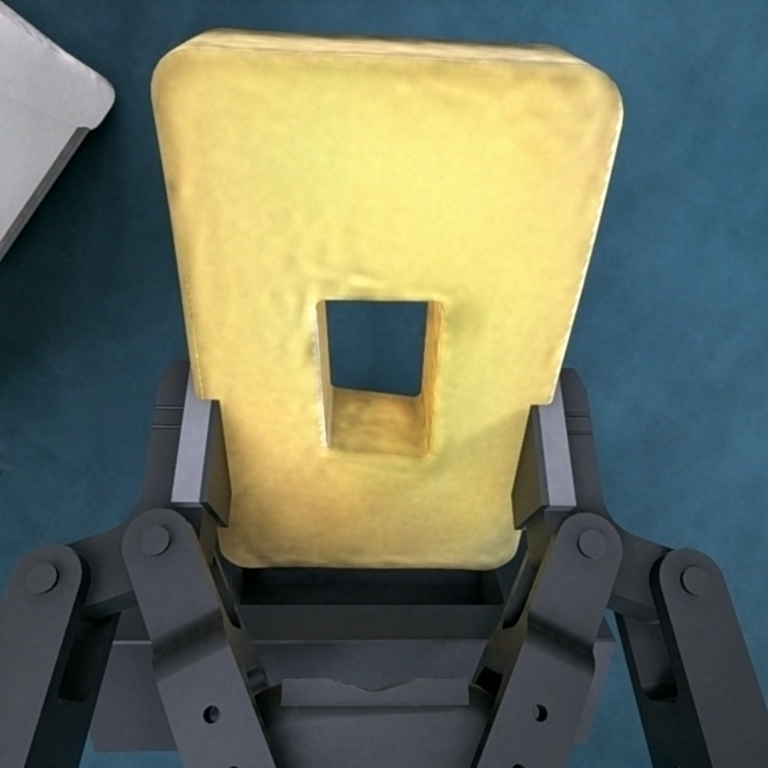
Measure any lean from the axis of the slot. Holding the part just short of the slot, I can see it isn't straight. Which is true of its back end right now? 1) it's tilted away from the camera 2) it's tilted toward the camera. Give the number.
2
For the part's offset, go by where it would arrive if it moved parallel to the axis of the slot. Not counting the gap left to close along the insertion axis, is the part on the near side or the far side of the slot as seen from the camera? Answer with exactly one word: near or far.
near
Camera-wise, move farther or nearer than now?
Farther
